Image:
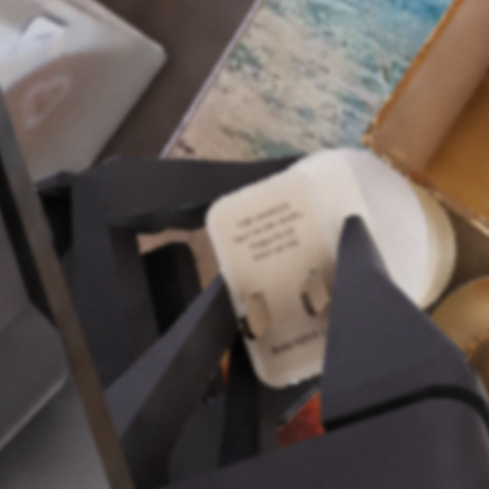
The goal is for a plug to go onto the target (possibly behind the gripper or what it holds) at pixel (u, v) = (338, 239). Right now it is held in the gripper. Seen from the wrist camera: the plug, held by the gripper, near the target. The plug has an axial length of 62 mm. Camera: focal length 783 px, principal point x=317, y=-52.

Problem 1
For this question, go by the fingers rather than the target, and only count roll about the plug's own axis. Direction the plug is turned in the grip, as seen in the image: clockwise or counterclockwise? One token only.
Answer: counterclockwise
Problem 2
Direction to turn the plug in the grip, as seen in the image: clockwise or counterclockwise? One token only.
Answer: clockwise
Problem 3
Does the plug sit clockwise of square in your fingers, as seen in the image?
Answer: No
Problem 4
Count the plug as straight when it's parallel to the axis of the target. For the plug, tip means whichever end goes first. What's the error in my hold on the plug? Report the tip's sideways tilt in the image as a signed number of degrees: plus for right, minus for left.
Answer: -2°
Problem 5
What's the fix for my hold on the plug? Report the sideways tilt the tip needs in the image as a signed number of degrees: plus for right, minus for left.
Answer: 2°
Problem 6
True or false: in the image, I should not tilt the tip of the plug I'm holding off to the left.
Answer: True
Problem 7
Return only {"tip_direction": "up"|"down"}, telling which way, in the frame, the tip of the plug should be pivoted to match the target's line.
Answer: {"tip_direction": "down"}
